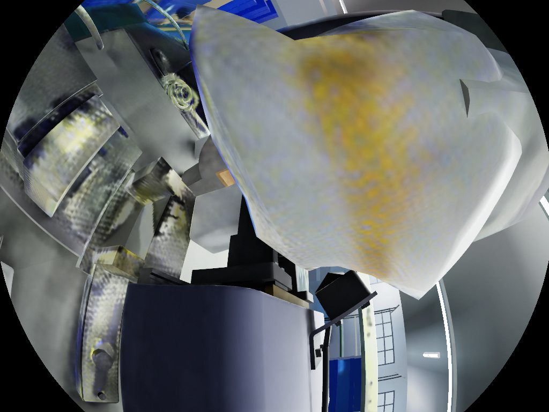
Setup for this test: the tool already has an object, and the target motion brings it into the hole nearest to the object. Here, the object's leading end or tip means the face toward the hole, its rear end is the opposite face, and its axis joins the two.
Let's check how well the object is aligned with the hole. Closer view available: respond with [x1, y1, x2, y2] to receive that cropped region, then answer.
[140, 80, 310, 250]
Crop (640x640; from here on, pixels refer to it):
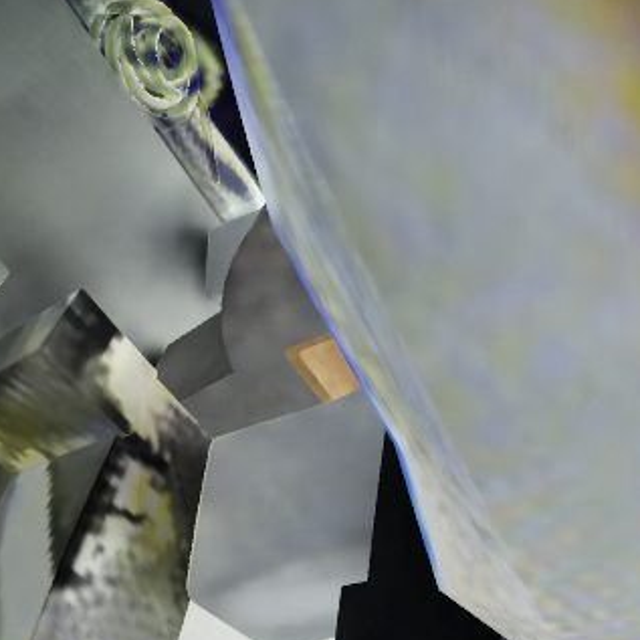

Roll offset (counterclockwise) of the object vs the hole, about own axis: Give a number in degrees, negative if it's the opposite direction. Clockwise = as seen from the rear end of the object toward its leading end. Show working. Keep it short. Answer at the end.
Across its leading end, its midline runs from (250, 473) to (500, 387)
Matched to the hole, that would run from (254, 476) to (498, 383)
So it's rolled about 3° clockwise
Answer: -3

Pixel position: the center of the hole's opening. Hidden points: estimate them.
(442, 364)

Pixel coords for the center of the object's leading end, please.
(366, 432)

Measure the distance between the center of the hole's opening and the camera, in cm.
17.3 cm

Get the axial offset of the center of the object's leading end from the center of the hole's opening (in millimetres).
22.6 mm

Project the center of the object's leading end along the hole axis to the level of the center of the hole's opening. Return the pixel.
(383, 362)
